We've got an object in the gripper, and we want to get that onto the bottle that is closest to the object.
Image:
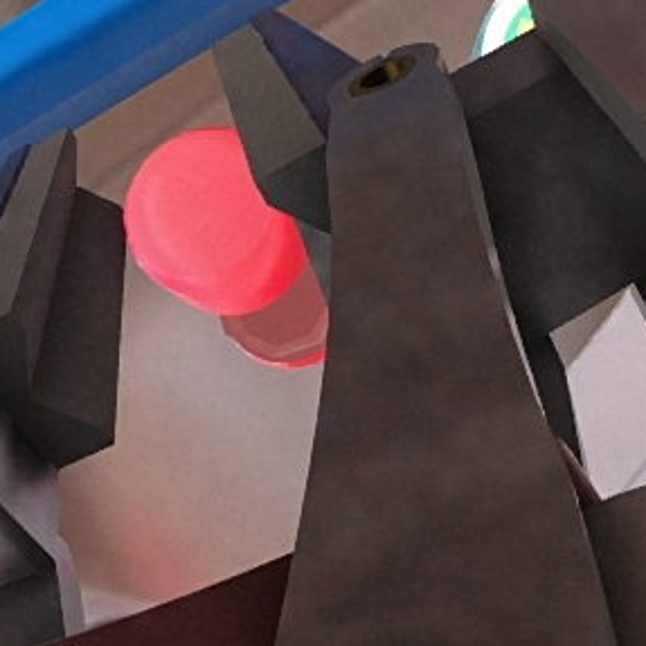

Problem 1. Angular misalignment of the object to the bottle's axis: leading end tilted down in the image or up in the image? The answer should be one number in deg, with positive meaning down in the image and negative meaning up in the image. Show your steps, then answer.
Leading end at (233, 236)
20 mm back along its center line: (197, 200)
If it were straight, that would be at (213, 218)
The difference has a component of 19.6 px up in the image
At about 6.24 px/mm, that's 19.6 / 6.24 = 3.1 mm
Its rear end leans asin(3.1 / 20) = 9° that way, so its leading end points down in the image
=> 9
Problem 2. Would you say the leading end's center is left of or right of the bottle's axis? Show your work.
Leading end at (233, 236), bottle at (274, 291)
Gap along the axis ≈ 4.9 mm
Pushed straight on, it lands at (238, 240)
Its miss has a component of 35.8 px left
Scale that way ≈ 5.37 px/mm
Offset = 35.8 / 5.37 = 6.7 mm
=> Left
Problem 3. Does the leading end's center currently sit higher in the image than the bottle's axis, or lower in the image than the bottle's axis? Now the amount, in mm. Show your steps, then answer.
Leading end at (233, 236), bottle at (274, 291)
Gap along the axis ≈ 4.9 mm
Pushed straight on, it lands at (238, 240)
Its miss has a component of 52.3 px up in the image
Scale that way ≈ 5.38 px/mm
Offset = 52.3 / 5.38 = 9.7 mm
=> Higher, 9.7 mm
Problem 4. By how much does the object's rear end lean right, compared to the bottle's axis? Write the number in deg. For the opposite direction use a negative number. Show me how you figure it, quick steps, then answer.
Leading end at (233, 236)
20 mm back along its center line: (197, 200)
If it were straight, that would be at (213, 218)
The difference has a component of 15.7 px left
At about 6.23 px/mm, that's 15.7 / 6.23 = 2.5 mm
Its rear end leans asin(2.5 / 20) = 7° that way, so its leading end points right
=> -7
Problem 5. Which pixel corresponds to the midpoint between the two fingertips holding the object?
(167, 135)
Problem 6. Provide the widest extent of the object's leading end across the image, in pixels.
160 px
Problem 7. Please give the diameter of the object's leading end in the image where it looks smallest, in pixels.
145 px
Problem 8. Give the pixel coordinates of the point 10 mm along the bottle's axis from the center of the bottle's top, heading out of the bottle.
(267, 287)
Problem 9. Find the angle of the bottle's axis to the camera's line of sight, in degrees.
8°
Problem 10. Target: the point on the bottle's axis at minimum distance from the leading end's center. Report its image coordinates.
(271, 289)
